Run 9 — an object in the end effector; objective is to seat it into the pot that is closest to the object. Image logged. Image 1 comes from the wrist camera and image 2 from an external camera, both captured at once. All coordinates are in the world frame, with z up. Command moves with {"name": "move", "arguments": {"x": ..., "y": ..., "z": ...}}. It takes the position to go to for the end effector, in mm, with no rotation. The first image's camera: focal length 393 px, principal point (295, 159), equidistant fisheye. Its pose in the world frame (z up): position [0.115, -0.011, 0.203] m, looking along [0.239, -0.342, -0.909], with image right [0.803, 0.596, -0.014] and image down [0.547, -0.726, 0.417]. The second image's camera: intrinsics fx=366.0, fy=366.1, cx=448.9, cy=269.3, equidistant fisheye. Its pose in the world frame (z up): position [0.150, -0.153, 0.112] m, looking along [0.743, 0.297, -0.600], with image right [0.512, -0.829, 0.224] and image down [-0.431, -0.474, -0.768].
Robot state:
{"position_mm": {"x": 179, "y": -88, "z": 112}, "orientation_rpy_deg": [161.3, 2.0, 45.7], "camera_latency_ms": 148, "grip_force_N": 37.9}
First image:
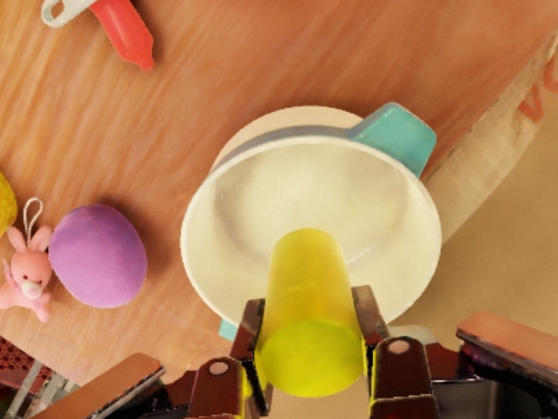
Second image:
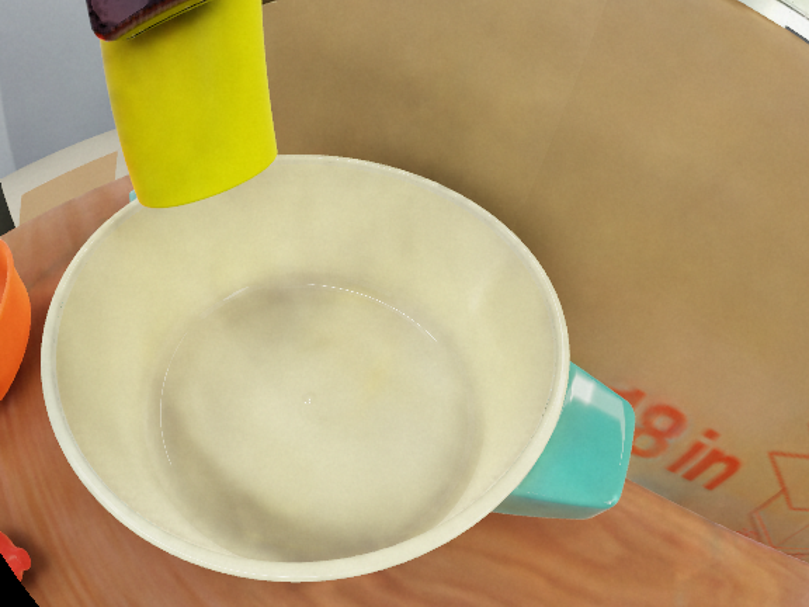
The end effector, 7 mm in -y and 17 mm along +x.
{"name": "move", "arguments": {"x": 196, "y": -95, "z": 112}}
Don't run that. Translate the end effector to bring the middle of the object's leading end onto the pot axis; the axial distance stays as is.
{"name": "move", "arguments": {"x": 192, "y": -101, "z": 112}}
